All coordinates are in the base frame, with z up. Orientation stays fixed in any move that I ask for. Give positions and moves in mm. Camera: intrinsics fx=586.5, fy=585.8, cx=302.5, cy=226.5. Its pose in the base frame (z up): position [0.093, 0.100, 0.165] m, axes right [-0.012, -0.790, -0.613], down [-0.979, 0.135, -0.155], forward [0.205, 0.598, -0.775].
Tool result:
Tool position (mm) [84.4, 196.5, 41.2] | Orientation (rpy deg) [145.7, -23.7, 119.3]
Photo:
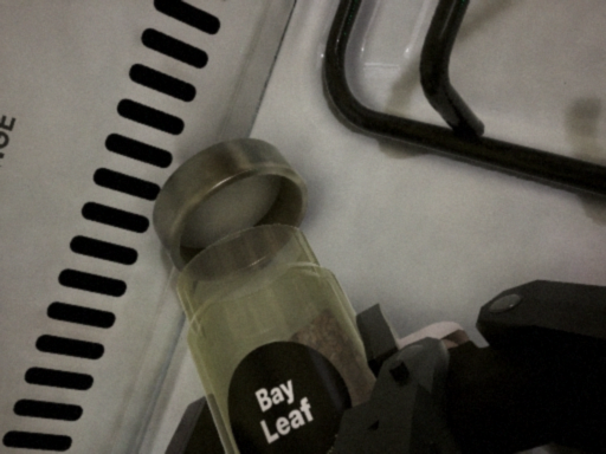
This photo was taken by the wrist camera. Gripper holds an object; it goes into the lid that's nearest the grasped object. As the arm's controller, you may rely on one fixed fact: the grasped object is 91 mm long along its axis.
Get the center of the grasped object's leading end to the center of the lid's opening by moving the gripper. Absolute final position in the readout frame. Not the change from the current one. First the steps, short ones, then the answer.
Now at [84.4, 196.5, 41.2]
Move by [11.2, 1.6, -1.7]
x: 84.4 + 11.2 = 95.6
y: 196.5 + 1.6 = 198.1
z: 41.2 - 1.7 = 39.5
Answer: [95.6, 198.1, 39.5]
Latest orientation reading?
[145.7, -23.7, 119.3]
